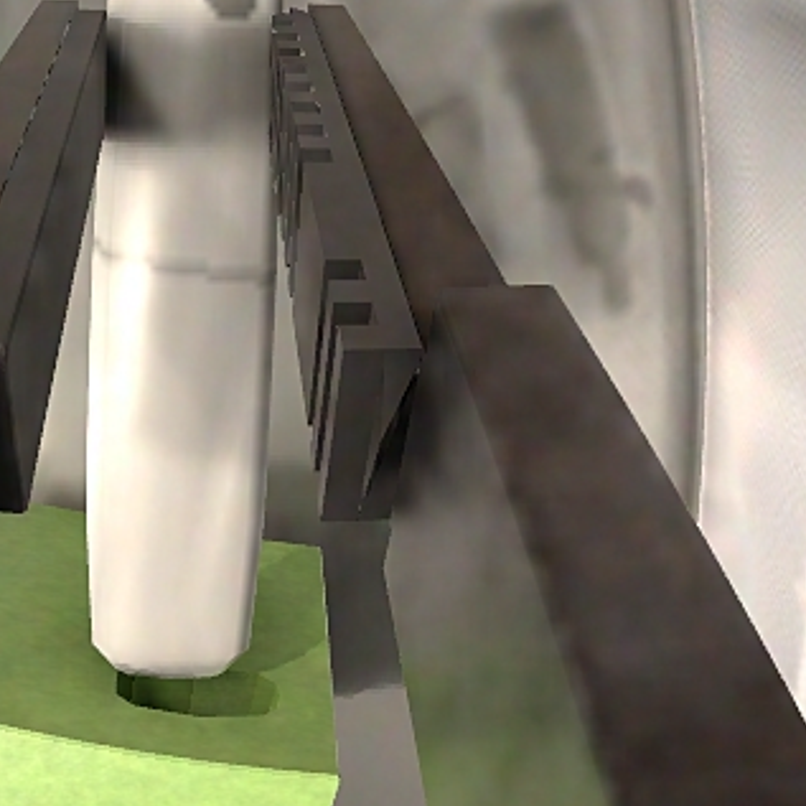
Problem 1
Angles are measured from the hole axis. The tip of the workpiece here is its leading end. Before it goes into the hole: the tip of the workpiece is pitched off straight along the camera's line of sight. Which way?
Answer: Away from the lens

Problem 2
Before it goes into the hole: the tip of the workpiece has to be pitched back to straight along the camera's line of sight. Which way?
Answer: Toward the lens

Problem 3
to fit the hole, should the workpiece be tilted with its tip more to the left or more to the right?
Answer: left

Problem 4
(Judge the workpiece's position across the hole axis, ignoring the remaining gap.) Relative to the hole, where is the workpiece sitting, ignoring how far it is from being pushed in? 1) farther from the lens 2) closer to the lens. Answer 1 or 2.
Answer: 1

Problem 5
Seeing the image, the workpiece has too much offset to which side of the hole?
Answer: The left
